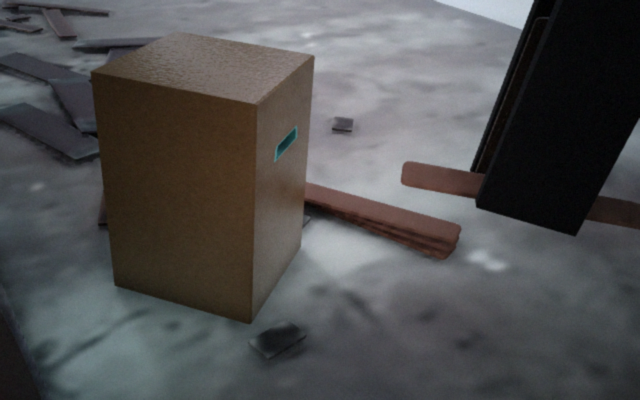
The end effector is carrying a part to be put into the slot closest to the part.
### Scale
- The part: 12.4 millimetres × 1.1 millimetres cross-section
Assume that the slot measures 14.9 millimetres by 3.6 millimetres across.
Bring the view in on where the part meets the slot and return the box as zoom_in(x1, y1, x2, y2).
zoom_in(220, 30, 520, 330)
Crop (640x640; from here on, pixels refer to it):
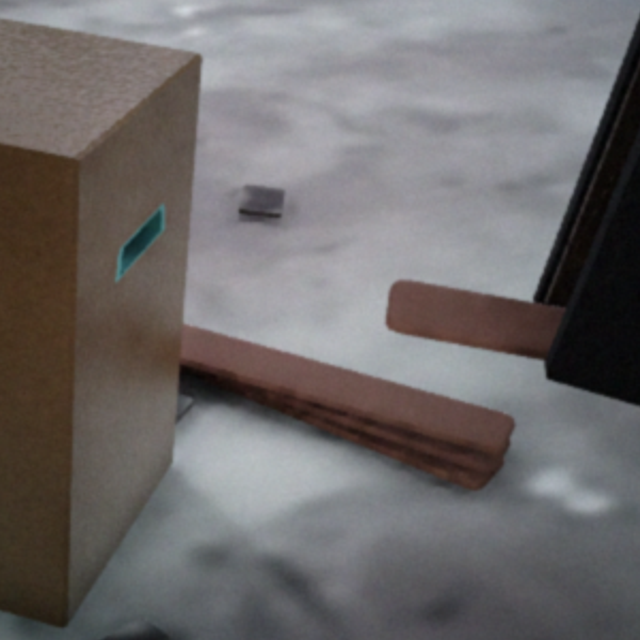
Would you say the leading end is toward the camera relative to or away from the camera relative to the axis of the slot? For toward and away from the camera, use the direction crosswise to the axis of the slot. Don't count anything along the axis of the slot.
away
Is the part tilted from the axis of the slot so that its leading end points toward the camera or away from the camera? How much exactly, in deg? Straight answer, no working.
toward, 9°
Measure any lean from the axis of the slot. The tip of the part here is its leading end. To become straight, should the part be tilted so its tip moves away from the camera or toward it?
It should be tilted so its tip moves away from the camera.
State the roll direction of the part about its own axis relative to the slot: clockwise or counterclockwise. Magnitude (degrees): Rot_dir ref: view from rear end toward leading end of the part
counterclockwise, 4°
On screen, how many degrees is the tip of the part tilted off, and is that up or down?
2°, down
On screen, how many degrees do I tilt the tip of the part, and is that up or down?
2°, up
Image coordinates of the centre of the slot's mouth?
[141, 240]
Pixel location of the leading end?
[388, 301]
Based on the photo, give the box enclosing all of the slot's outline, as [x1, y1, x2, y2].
[120, 210, 161, 275]
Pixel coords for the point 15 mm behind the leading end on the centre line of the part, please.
[505, 322]
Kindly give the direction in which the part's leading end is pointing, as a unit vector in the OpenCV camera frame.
[-0.98, -0.19, 0.08]
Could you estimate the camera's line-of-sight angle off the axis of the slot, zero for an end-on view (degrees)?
72°
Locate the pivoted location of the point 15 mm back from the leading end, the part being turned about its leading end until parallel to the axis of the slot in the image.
[505, 326]
